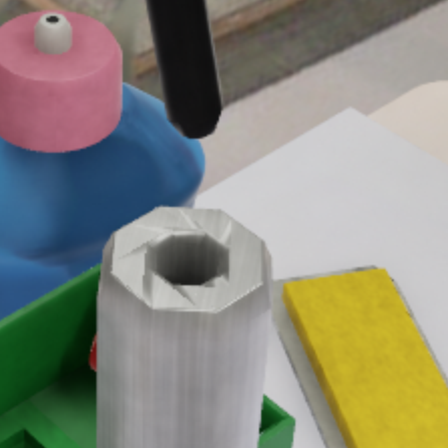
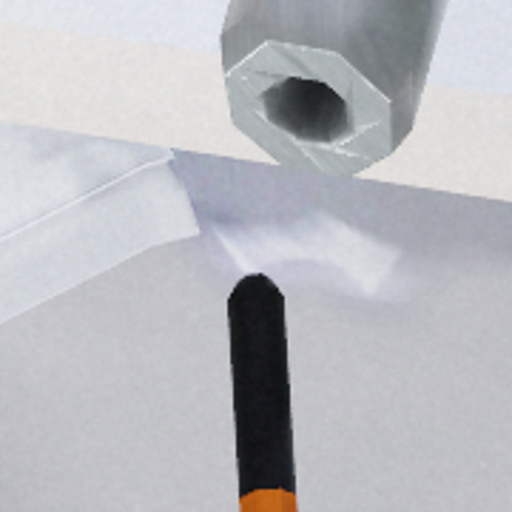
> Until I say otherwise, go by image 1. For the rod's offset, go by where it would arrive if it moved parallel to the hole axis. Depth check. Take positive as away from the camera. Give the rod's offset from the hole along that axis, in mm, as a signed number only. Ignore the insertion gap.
-0.7
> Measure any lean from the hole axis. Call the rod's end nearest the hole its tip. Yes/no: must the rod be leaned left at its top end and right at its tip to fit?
no
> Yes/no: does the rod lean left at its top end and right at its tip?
yes
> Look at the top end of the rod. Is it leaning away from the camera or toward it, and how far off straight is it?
Away from the camera, 15 degrees
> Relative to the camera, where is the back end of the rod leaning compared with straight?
Away from the camera
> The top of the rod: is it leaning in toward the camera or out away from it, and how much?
Out away from the camera, 15 degrees
